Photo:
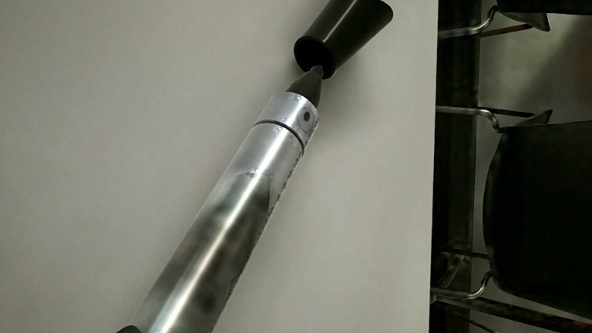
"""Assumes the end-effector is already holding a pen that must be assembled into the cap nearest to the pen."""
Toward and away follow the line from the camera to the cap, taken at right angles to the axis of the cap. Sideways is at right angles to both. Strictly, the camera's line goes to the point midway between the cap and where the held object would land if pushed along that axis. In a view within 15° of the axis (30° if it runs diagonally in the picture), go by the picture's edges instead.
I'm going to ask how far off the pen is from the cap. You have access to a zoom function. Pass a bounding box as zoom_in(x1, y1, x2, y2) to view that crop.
zoom_in(250, 20, 370, 140)
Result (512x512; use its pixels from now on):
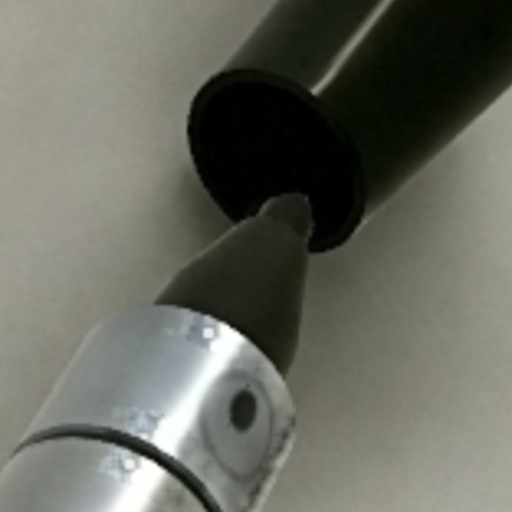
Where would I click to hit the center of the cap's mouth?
(275, 163)
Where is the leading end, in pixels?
(299, 197)
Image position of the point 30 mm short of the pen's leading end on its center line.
(151, 459)
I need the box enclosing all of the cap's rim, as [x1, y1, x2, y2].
[198, 80, 354, 242]
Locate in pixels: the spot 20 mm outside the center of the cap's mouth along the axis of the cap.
(124, 314)
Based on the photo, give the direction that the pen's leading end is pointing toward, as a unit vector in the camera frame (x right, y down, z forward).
[0.35, -0.69, 0.63]
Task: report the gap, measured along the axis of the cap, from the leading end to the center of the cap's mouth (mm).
1.2 mm
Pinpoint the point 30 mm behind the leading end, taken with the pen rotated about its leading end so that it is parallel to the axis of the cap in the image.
(65, 438)
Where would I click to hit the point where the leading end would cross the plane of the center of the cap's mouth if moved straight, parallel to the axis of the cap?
(308, 189)
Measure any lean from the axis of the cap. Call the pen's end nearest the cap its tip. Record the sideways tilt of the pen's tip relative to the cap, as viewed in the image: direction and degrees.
Left, 9°
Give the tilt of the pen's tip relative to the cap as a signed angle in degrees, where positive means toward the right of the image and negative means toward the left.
-9°
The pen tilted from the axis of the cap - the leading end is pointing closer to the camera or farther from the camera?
farther
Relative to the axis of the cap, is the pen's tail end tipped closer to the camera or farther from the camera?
closer
